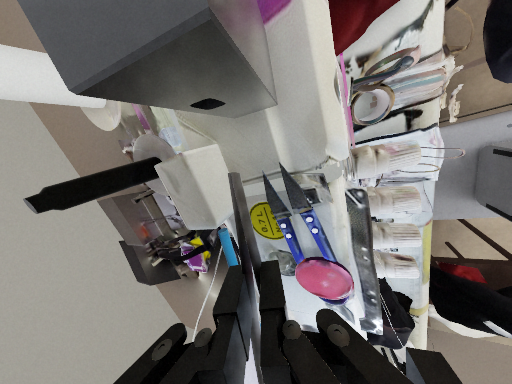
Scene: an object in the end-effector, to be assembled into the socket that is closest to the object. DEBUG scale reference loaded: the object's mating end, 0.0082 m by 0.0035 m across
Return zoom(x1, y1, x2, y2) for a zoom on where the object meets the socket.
zoom(120, 40, 330, 250)
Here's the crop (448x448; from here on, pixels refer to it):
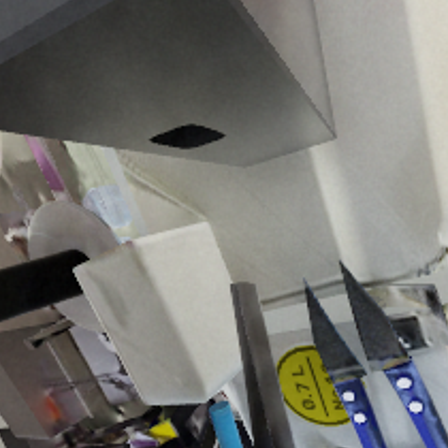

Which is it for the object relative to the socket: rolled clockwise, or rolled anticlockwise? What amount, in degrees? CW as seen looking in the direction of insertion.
Clockwise, 1°

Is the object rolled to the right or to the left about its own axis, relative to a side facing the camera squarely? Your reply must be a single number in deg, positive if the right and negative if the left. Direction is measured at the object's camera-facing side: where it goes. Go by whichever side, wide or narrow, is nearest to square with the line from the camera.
-24

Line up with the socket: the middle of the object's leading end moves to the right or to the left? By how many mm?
Left, 2 mm

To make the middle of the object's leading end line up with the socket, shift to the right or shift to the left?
Left

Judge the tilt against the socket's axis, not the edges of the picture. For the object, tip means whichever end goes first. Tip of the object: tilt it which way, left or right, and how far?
6° to the left

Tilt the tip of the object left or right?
Left

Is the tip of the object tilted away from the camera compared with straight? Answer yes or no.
yes

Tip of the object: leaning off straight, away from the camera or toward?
Away
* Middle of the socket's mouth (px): (190, 138)
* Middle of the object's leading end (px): (243, 284)
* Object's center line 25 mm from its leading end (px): (269, 414)
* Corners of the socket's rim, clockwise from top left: (142, 140), (191, 122), (230, 135), (188, 150)
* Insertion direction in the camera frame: [-0.24, -0.91, -0.33]
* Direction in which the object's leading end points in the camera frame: [-0.19, -0.98, -0.02]
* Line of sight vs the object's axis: 83°
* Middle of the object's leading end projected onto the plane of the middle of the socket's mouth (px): (200, 139)
